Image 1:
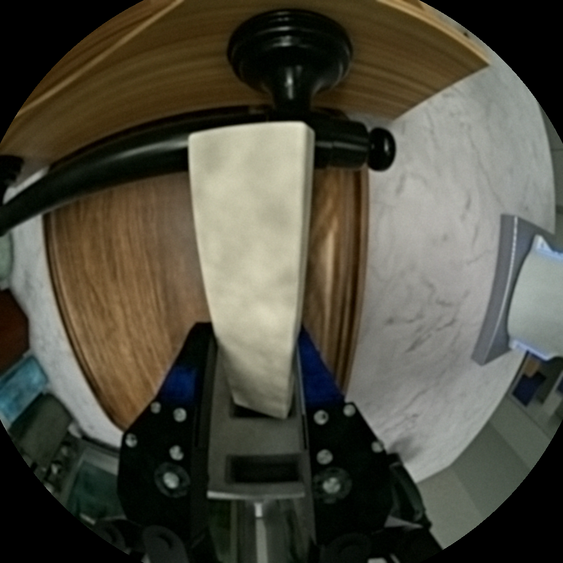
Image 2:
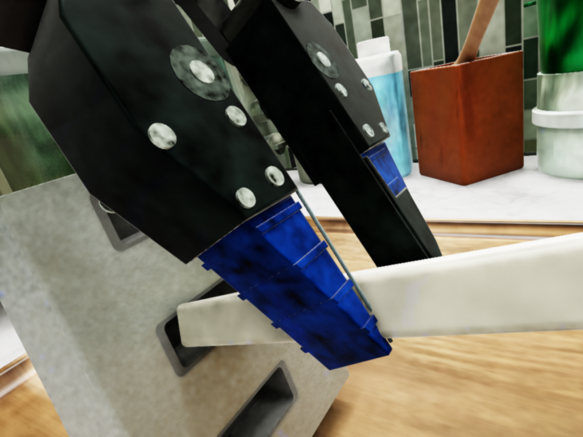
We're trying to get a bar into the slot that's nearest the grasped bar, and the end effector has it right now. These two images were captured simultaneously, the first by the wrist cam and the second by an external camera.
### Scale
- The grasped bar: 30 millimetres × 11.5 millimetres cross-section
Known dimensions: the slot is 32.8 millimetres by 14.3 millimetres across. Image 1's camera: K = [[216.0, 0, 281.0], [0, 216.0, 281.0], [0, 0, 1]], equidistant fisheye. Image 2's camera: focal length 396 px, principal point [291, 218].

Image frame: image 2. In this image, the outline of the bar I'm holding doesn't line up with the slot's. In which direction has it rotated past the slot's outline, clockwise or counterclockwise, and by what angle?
Clockwise, 22°.
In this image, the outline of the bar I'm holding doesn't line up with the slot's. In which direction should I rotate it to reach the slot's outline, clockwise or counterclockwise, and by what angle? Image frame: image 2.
Counterclockwise, 22°.
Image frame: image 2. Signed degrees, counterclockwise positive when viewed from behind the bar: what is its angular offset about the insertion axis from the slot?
-22
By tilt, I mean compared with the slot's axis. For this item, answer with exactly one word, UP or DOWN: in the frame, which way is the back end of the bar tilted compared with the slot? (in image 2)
UP
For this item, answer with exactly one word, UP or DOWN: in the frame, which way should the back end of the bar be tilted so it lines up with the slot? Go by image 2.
DOWN
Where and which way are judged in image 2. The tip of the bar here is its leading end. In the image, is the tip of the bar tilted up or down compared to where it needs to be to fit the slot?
down
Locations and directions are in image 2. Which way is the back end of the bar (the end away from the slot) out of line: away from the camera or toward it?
Toward it
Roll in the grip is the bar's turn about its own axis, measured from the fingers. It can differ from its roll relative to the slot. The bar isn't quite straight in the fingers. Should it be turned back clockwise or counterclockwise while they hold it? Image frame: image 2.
It should be turned back counterclockwise, 21 degrees.
